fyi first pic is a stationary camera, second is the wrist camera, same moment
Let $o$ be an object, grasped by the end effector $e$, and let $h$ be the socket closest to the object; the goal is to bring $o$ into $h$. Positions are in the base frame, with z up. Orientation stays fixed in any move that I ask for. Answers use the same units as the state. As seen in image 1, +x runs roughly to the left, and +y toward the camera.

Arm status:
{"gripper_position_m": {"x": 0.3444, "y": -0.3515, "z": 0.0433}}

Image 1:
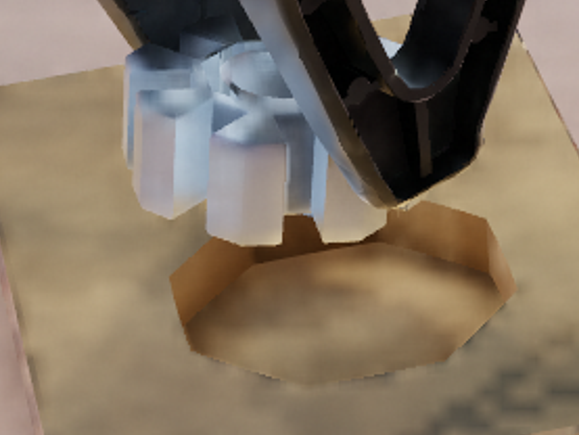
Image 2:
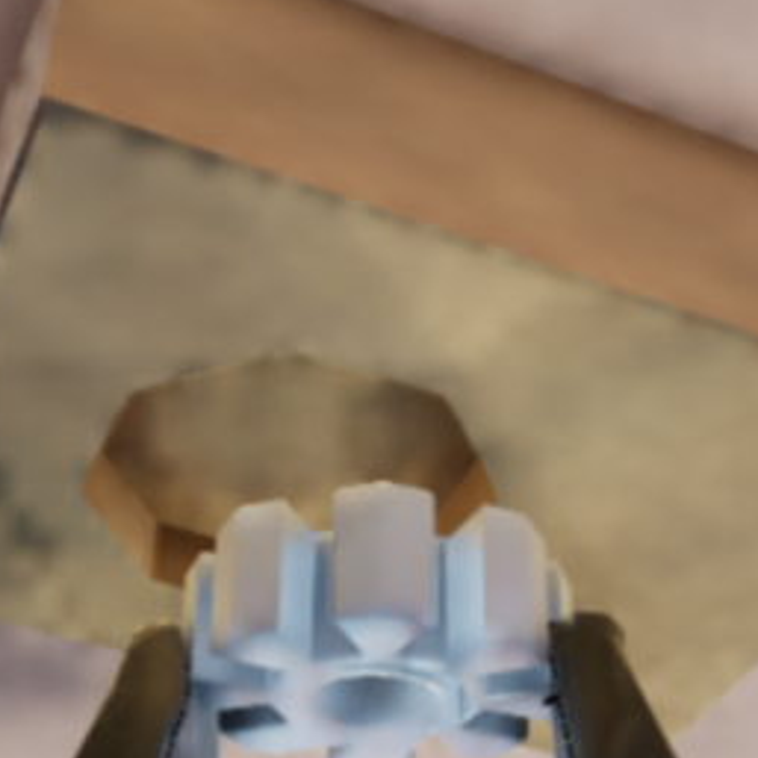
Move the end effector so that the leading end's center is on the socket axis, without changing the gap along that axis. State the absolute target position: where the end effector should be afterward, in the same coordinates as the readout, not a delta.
{"x": 0.3380, "y": -0.3464, "z": 0.0433}
